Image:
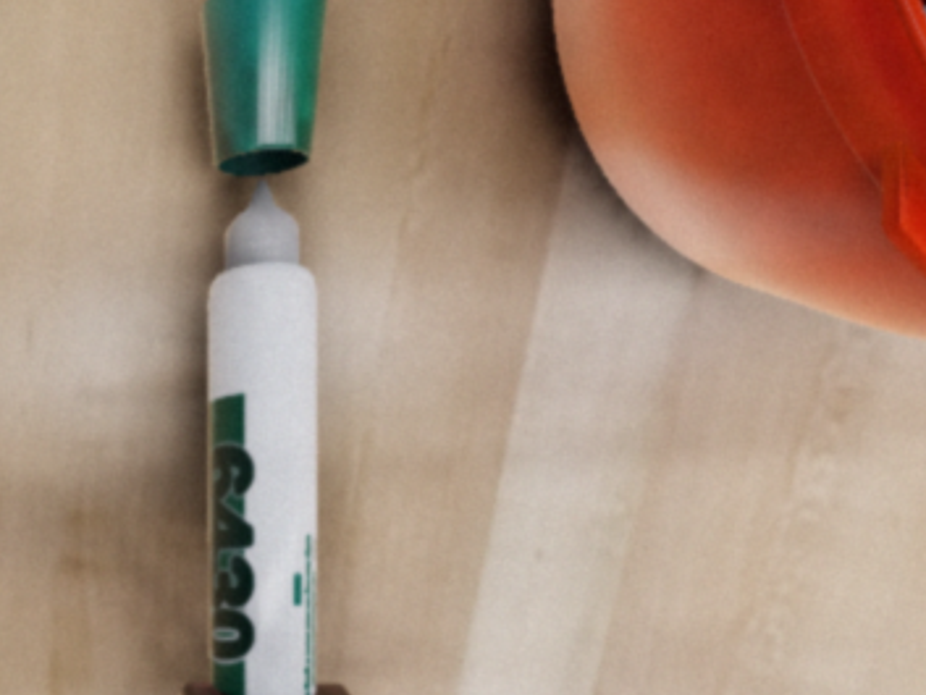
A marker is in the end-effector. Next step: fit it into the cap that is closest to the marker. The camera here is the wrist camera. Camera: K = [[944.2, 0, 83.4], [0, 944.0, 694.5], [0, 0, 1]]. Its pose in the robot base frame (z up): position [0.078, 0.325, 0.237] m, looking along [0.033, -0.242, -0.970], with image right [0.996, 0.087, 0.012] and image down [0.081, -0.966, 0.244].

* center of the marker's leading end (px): (261, 181)
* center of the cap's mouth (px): (262, 163)
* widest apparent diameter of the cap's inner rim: 90 px
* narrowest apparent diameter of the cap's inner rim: 25 px
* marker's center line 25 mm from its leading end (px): (261, 342)
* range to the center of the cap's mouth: 17.5 cm
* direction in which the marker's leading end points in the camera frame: [-0.02, -0.99, -0.11]
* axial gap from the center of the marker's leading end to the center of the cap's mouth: 2.3 mm
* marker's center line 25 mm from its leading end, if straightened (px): (260, 345)
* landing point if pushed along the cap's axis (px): (262, 166)

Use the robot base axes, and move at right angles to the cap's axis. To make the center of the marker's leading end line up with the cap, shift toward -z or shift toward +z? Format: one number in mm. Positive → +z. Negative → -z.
1.8

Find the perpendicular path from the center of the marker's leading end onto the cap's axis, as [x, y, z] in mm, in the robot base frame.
[-0.3, 0.0, 1.8]

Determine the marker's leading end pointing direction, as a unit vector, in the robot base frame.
[-0.11, 0.99, -0.13]

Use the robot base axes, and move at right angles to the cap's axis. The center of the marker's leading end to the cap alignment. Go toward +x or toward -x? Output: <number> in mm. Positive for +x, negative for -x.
-0.3

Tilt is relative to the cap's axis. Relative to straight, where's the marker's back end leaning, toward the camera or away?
It's leaning toward the camera.

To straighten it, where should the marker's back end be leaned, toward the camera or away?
It should be leaned away from the camera.

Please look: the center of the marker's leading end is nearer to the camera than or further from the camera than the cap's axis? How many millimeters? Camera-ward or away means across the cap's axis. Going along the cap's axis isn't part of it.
1.8 mm further

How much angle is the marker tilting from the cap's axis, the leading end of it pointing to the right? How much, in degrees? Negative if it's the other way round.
0

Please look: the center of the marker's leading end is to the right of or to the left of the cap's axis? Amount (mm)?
0.1 mm left

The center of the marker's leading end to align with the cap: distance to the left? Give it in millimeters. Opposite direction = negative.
-0.1
